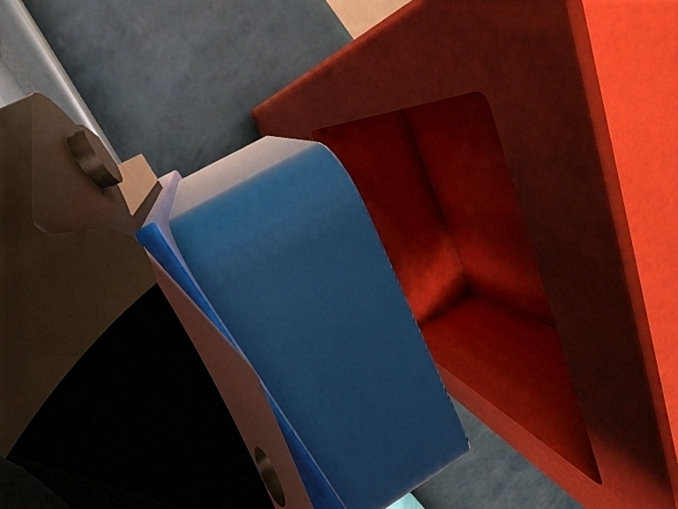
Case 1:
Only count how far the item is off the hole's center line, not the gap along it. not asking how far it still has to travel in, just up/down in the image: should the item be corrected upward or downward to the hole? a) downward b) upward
a

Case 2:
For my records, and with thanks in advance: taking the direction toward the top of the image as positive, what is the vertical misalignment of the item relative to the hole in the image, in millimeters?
+7.5 mm

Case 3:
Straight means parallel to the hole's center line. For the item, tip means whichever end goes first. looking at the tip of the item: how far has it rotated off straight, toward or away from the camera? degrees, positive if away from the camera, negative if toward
-4°

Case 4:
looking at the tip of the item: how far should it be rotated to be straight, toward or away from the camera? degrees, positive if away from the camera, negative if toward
+4°

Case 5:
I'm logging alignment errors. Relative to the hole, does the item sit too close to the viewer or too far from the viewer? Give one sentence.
It sits too far from the viewer.
